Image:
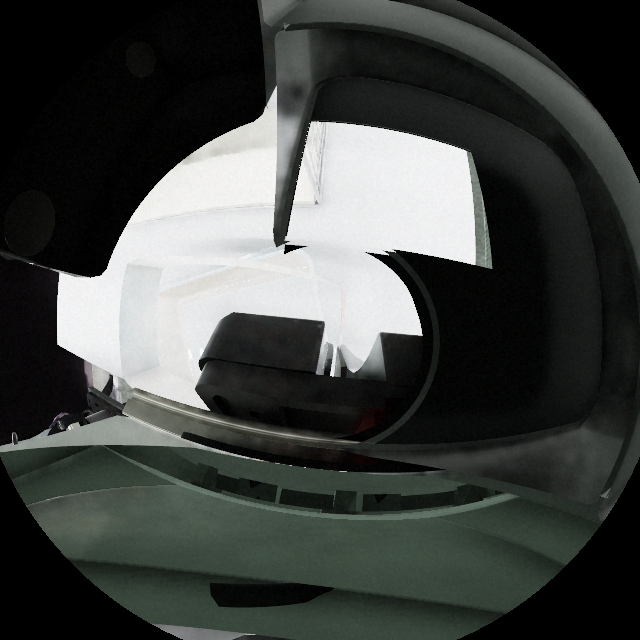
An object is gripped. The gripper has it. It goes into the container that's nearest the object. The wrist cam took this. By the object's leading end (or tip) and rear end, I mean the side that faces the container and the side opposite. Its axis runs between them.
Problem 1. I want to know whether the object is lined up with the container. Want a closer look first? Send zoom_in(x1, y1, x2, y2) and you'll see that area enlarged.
zoom_in(110, 120, 480, 490)
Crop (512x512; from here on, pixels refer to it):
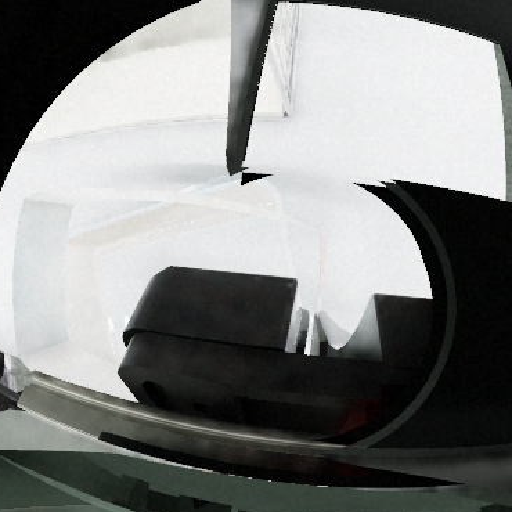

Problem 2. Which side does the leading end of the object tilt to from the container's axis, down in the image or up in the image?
up

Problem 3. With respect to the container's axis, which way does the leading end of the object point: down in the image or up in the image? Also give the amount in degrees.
2.5 degrees up

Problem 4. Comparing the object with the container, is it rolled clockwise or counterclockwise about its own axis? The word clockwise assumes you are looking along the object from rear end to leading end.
clockwise

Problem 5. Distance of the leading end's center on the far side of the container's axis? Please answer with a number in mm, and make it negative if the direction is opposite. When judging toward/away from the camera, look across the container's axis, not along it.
-18.1

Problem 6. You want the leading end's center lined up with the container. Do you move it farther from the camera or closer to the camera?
farther

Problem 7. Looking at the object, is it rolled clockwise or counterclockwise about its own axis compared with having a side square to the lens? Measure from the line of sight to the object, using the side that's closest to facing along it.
clockwise
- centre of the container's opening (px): (149, 301)
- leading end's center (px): (168, 295)
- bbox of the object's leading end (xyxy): [66, 196, 331, 410]
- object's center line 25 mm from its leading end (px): (147, 302)
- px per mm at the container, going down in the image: 1.6
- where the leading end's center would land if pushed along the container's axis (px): (172, 294)
